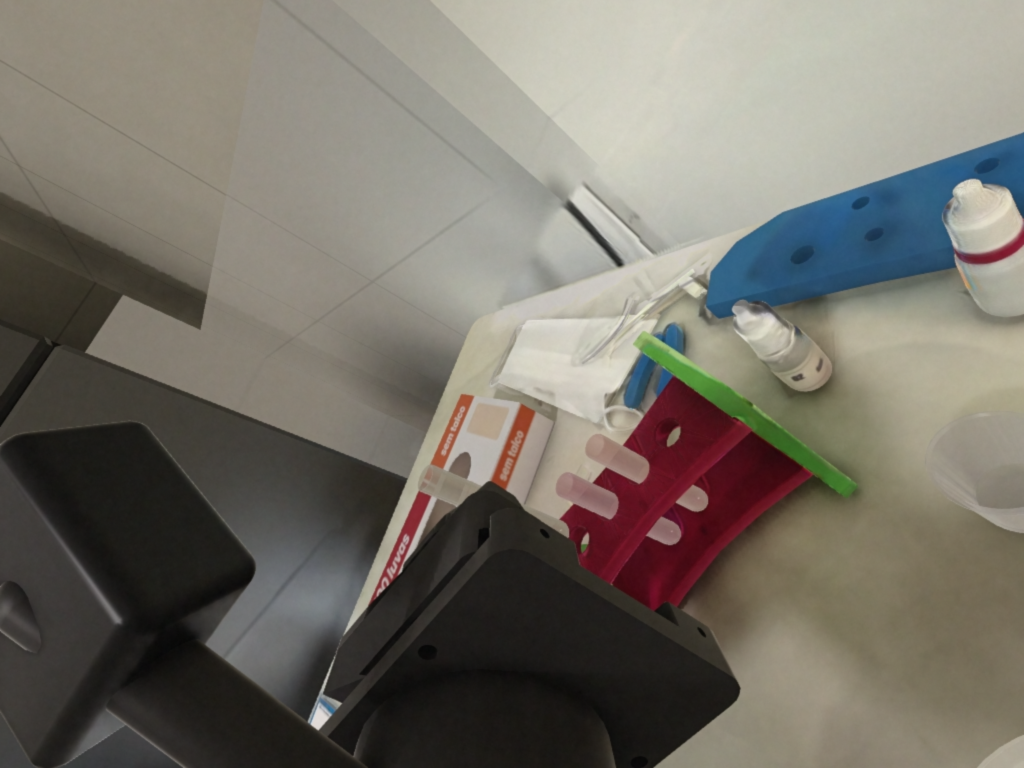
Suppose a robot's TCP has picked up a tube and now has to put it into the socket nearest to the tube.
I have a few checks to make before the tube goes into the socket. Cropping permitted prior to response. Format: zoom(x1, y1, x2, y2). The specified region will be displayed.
zoom(500, 500, 600, 600)
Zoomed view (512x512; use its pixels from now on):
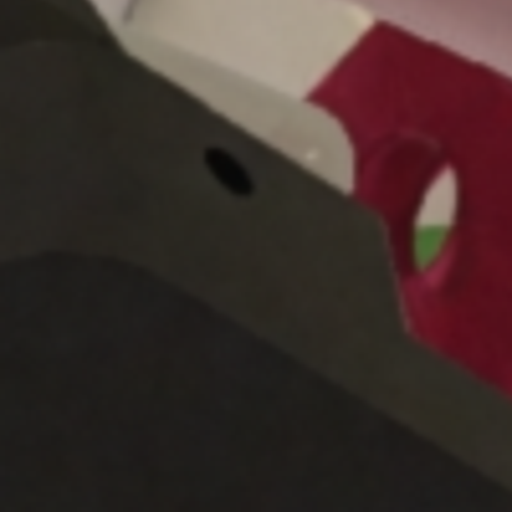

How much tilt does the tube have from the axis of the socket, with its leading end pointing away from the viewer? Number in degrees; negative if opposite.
-1

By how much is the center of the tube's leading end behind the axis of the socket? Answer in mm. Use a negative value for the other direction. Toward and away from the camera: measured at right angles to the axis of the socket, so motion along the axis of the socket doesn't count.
5.7

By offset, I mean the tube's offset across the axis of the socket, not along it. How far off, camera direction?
5.7 mm too far from the camera.

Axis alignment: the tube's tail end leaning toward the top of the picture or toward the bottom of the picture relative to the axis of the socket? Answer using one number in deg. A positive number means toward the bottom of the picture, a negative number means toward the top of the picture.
-1

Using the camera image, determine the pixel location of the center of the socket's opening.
(395, 204)

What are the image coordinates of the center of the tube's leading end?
(335, 183)

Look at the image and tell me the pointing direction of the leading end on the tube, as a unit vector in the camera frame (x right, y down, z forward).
[0.76, 0.44, 0.48]

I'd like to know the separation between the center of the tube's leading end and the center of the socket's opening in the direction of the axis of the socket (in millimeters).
2.4 mm

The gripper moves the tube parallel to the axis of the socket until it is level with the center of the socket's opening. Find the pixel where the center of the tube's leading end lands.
(353, 190)
